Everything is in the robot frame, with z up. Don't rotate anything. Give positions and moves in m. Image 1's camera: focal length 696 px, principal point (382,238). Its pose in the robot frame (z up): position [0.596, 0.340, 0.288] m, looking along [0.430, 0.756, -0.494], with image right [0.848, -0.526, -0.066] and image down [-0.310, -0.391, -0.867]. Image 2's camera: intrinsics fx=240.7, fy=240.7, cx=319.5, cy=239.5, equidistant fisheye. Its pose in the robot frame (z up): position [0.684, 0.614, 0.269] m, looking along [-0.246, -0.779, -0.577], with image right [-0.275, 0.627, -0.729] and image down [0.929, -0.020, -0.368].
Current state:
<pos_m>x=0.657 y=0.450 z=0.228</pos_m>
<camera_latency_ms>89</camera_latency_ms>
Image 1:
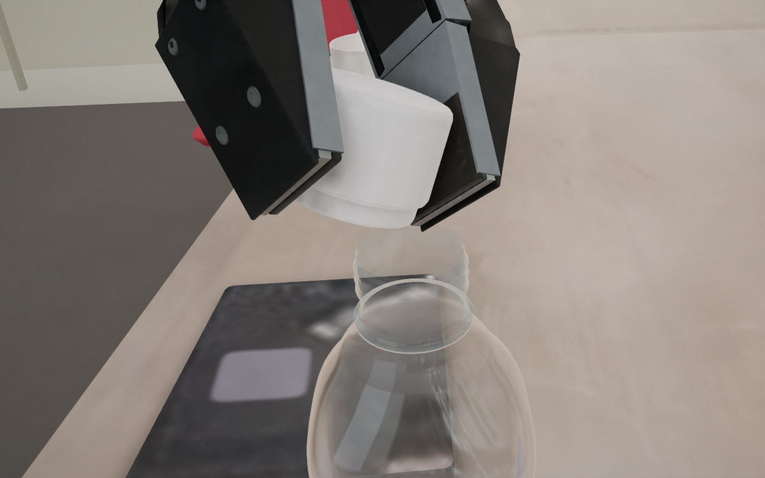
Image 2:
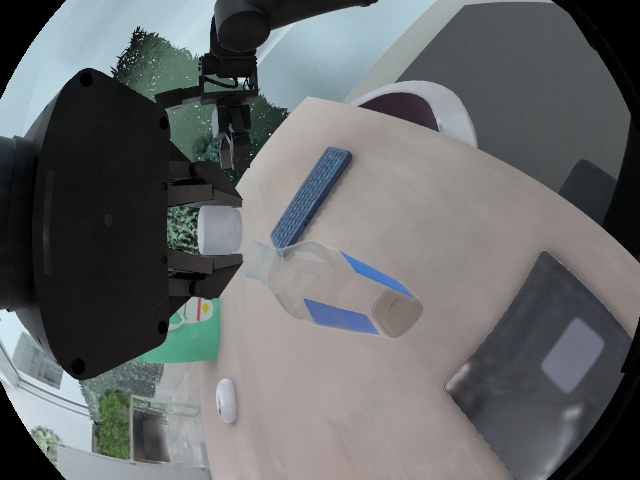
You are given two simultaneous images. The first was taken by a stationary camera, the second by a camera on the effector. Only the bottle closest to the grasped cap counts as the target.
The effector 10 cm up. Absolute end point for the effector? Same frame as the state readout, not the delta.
x=0.657 y=0.450 z=0.328
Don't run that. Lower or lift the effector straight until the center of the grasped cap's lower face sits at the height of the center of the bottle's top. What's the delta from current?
x=0.000 y=0.000 z=-0.018
